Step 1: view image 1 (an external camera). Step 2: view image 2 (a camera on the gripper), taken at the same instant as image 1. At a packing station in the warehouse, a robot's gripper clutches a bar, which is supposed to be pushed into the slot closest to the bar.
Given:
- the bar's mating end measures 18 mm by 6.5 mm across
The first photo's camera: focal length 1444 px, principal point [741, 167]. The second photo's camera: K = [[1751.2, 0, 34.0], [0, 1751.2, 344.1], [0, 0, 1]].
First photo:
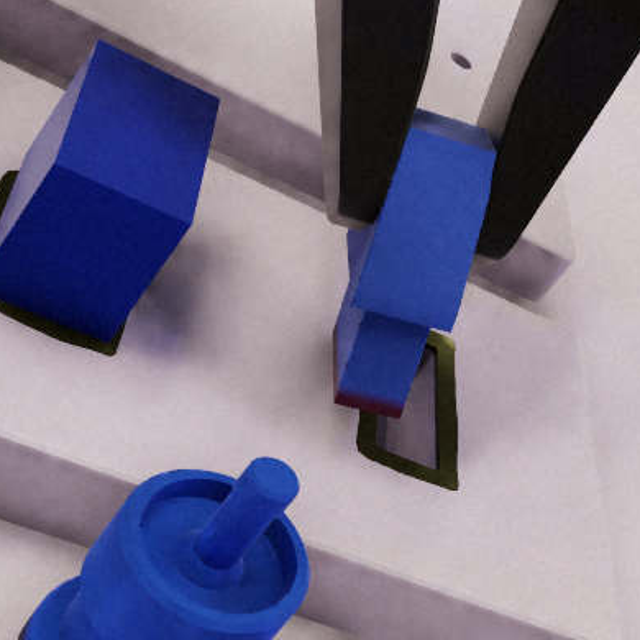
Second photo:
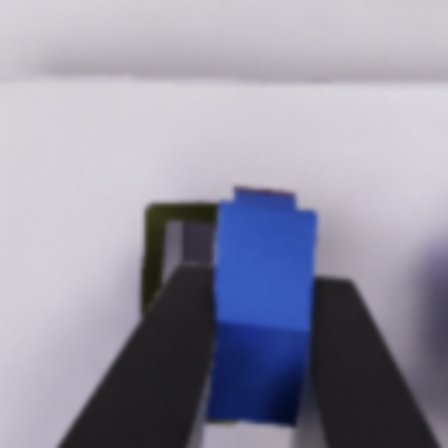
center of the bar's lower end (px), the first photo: [364, 373]
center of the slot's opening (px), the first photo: [408, 394]
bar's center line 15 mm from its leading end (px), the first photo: [413, 235]
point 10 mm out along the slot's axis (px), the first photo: [461, 330]
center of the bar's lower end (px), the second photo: [255, 270]
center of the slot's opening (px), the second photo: [192, 311]
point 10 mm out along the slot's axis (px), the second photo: [169, 316]
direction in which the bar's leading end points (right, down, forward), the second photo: [0.11, -0.39, 0.91]
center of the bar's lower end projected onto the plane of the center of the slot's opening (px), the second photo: [263, 269]
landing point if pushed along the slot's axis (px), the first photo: [343, 399]
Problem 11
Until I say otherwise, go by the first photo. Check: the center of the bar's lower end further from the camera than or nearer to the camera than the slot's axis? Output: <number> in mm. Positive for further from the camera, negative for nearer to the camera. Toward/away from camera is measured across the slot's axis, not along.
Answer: -7.5
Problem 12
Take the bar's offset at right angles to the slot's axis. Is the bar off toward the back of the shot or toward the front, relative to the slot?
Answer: Toward the front
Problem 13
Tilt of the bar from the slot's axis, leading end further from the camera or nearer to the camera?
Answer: nearer
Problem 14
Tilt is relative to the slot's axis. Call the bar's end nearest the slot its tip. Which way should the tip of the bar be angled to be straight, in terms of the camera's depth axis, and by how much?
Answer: Away from the camera, 12°
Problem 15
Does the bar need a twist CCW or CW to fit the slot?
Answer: It needs a 5° twist CCW.
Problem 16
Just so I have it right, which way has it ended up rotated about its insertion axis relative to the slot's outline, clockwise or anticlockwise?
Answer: Clockwise
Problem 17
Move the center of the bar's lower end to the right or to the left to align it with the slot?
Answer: right
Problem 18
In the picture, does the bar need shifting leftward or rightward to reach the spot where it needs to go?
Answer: It needs shifting rightward.
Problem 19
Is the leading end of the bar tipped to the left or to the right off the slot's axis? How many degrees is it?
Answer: 19° right
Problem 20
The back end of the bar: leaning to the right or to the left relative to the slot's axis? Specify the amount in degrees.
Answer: 19° left
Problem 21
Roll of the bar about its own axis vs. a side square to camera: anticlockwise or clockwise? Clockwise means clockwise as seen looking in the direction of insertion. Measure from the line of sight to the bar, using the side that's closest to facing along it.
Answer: anticlockwise
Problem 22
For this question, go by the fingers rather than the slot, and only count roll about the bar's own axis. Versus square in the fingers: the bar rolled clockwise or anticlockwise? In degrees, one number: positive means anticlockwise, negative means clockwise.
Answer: 0
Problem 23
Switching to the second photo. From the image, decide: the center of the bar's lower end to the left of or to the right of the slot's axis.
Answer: right
